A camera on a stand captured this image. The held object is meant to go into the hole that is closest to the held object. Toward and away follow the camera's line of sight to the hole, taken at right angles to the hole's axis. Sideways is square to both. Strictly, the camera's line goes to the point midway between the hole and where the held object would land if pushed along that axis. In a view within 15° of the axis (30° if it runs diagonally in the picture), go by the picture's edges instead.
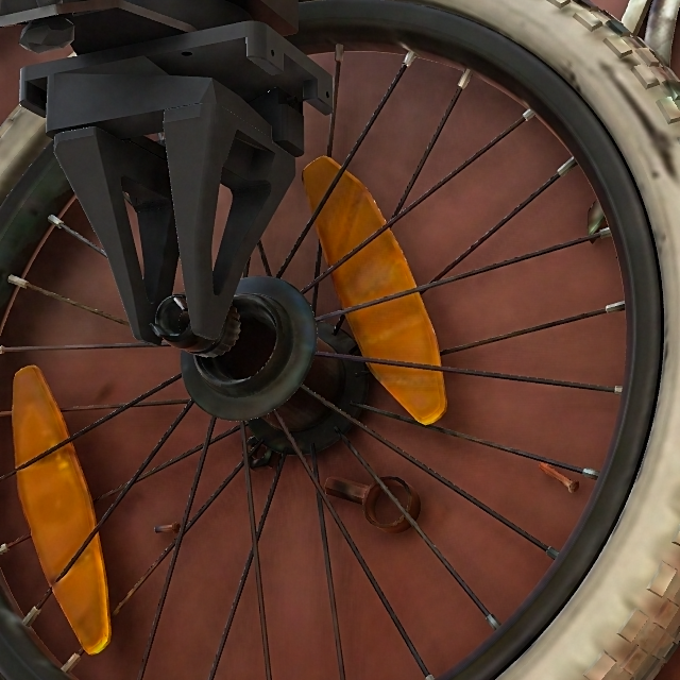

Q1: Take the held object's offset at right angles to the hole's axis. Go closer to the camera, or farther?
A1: Closer.

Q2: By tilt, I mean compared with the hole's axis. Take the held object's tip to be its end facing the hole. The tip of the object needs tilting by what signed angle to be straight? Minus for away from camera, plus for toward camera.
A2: +8.7°

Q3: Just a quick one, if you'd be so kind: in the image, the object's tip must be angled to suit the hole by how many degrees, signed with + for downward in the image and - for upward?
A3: +11.2°

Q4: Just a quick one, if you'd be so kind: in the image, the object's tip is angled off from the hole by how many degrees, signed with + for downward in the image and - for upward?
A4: -11.2°
